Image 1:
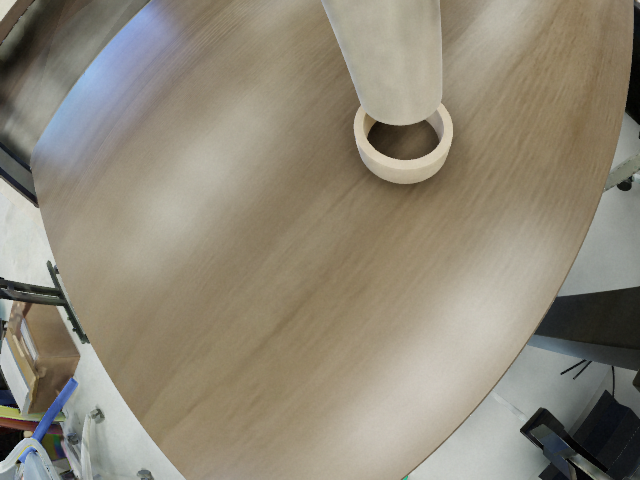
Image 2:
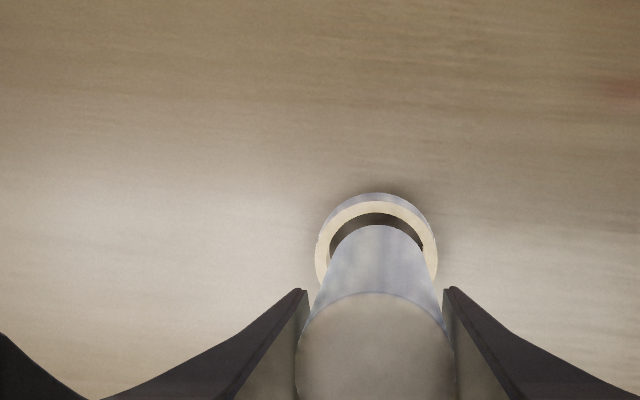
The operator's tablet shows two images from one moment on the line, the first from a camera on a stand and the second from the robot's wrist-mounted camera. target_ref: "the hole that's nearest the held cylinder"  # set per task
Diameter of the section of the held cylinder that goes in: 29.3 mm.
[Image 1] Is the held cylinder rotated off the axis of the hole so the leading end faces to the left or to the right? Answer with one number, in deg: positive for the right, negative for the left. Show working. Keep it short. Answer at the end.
Leading end at (400, 93)
30 mm back along its center line: (388, 26)
If it were straight, that would be at (398, 27)
The difference has a component of 9.7 px to the left
At about 3.65 px/mm, that's 9.7 / 3.65 = 2.7 mm
Its tail end leans asin(2.7 / 30) = 5° that way, so its leading end points to the right
So: 5
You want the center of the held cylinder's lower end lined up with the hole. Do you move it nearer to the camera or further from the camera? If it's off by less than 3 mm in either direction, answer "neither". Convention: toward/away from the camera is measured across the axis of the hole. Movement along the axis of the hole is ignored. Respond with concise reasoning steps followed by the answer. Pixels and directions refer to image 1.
Image 1: leading end at (400, 93), hole at (403, 124)
Image 2: leading end at (378, 272), hole at (375, 260)
Let g be the gap along the axis, d the offset away from image 1's camera, and s the offset to the right in image 1
s ≈ -1.2 mm
In image 1 it looks 11.0 mm out along the axis: 0.56 g + 0.83 d + 0.01 s = 11.0
In image 2 it looks 0.6 mm across the axis (right is positive): 0.89 d + 0.45 s = 0.6
Solving: g = 17.8 mm, d = 1.3 mm
So: neither
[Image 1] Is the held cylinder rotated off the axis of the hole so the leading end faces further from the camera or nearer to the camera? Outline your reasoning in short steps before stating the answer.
Leading end at (400, 93)
30 mm back along its center line: (388, 26)
If it were straight, that would be at (398, 27)
The difference has a component of 1.9 px further from the camera
At about 2.07 px/mm, that's 1.9 / 2.07 = 0.9 mm
Its tail end leans asin(0.9 / 30) = 2° that way, so its leading end points nearer to the camera
So: Nearer
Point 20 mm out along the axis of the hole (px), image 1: (403, 92)
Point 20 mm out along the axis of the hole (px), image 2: (376, 279)
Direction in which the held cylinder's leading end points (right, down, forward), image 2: [0.09, -0.11, 0.99]
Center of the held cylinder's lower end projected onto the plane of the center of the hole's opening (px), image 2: (377, 256)
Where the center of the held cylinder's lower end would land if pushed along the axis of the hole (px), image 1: (400, 121)
